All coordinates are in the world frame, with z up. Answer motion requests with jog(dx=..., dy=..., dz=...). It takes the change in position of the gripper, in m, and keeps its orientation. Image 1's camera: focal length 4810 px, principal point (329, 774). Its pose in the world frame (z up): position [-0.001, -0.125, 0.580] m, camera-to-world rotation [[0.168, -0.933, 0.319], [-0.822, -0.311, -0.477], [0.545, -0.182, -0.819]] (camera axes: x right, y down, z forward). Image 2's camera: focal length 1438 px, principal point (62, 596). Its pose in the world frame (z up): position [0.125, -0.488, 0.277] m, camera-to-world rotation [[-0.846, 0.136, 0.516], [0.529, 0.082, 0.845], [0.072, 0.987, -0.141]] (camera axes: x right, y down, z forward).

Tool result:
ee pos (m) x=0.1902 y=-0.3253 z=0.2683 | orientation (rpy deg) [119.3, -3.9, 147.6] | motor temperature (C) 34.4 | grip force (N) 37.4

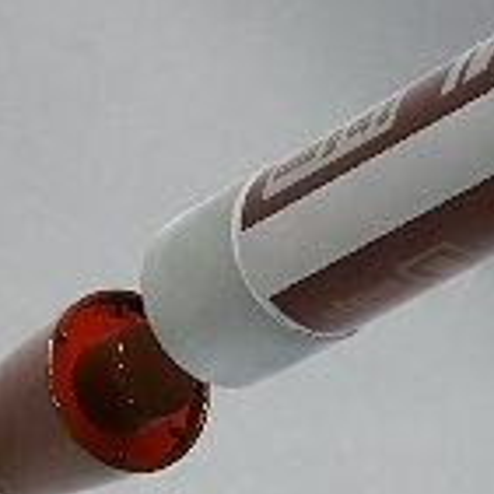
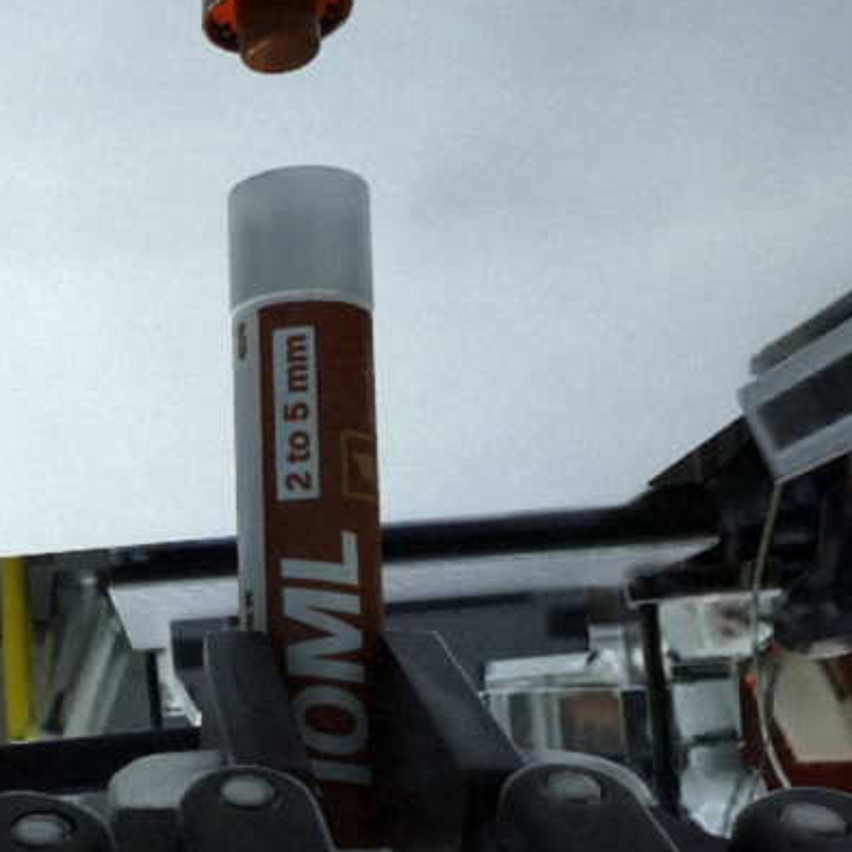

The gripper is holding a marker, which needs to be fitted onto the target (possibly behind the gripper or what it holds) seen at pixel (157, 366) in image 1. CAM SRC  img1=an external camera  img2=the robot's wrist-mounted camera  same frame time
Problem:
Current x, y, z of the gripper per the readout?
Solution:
x=0.1902 y=-0.3253 z=0.2683
